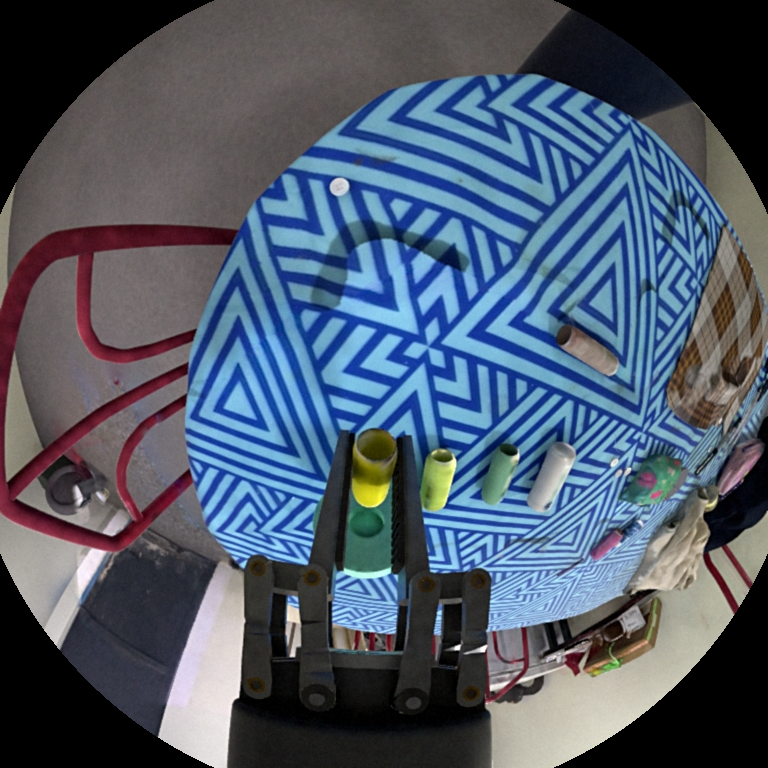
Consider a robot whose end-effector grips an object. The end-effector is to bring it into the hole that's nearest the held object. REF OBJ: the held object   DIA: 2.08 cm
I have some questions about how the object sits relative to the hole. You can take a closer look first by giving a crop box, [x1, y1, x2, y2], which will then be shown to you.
[290, 400, 480, 590]
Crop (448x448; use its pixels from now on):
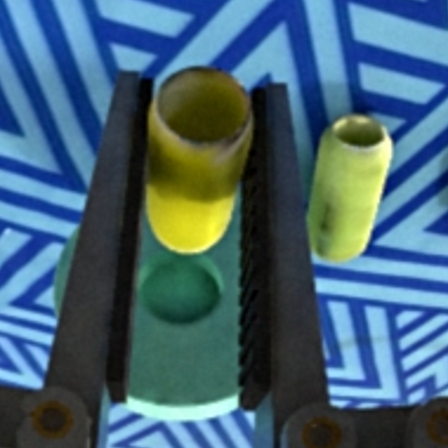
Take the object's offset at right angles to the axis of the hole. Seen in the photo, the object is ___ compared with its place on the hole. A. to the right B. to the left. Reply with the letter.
A
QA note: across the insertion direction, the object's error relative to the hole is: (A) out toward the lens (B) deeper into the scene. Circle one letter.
B
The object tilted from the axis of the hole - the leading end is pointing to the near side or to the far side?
far side
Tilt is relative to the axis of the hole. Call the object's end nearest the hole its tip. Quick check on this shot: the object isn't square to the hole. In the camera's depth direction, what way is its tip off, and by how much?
Away from the camera, 5°
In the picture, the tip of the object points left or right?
left
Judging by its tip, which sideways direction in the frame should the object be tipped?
Right
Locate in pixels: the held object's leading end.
x=187, y=220
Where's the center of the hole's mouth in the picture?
x=179, y=285
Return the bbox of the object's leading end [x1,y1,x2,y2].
[152, 189, 222, 253]
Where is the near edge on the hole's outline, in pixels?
x=180, y=324
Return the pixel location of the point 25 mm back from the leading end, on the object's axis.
x=193, y=179
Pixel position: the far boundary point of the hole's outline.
x=179, y=247
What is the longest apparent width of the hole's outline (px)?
86
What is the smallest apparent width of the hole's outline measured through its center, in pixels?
76
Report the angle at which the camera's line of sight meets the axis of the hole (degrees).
22
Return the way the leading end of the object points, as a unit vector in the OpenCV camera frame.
[-0.09, 0.70, 0.71]
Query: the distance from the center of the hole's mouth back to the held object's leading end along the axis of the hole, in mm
32
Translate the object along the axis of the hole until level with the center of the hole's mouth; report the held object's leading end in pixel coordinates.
x=187, y=268
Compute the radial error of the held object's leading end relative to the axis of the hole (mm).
6
